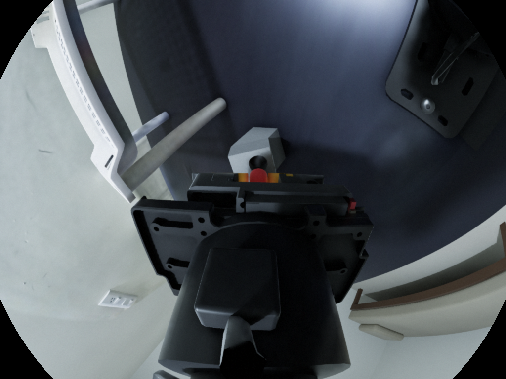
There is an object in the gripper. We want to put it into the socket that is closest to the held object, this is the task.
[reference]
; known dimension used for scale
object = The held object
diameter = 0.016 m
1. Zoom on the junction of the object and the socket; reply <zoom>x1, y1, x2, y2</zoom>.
<zoom>210, 150, 310, 250</zoom>
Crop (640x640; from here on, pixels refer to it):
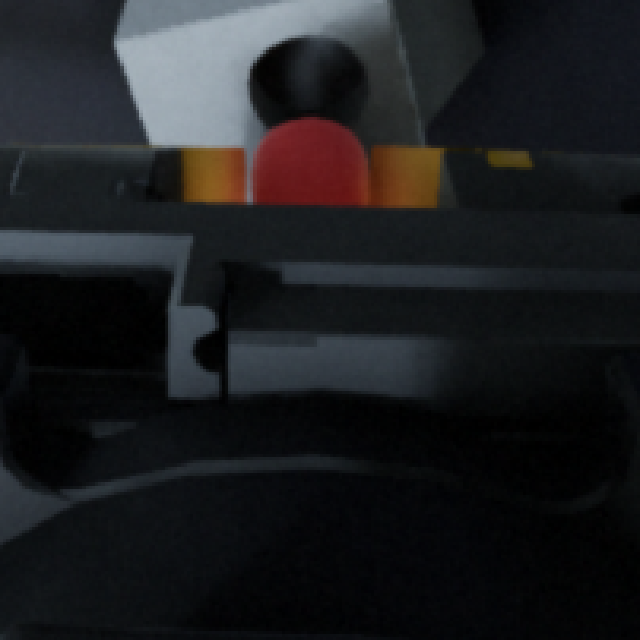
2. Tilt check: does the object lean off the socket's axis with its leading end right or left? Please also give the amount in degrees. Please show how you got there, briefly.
Leading end at [310, 165]
10 mm back along its center line: [309, 204]
If it were straight, that would be at [310, 204]
The difference has a component of 1.0 px left
At about 7.5 px/mm, that's 1.0 / 7.5 = 0.1 mm
Its back end leans asin(0.1 / 10) = 1° that way, so its leading end points right
Answer: Right, 1°
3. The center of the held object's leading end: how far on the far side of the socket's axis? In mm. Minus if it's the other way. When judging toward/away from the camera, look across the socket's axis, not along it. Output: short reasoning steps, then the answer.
Leading end at [310, 165], socket at [308, 89]
Gap along the axis ≈ 10.9 mm
Pushed straight in, it lands at [309, 128]
Its miss has a component of 38.3 px farther from the camera
Scale that way ≈ 5.97 px/mm
Offset = 38.3 / 5.97 = 6.4 mm
Answer: 6.4
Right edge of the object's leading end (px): [368, 165]
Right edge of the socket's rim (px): [370, 88]
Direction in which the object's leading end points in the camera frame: [0.03, -0.57, 0.82]
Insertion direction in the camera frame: [0.01, -0.58, 0.82]
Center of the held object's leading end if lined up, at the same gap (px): [309, 126]
